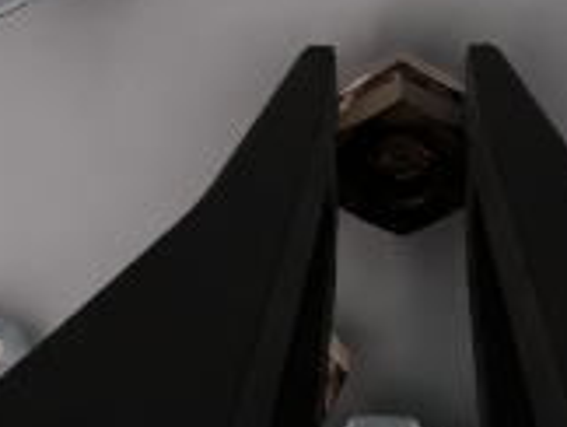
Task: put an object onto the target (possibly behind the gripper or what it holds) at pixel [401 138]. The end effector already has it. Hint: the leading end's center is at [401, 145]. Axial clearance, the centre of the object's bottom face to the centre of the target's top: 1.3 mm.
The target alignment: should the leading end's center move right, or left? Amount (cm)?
0.0 cm

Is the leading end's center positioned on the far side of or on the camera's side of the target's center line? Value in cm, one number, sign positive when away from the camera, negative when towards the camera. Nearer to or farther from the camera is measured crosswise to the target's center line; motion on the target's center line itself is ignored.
0.0

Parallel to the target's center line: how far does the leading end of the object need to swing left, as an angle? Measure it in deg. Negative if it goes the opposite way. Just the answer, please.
1

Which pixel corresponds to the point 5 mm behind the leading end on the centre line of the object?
[401, 163]

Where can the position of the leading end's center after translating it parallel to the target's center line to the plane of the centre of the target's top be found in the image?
[401, 141]
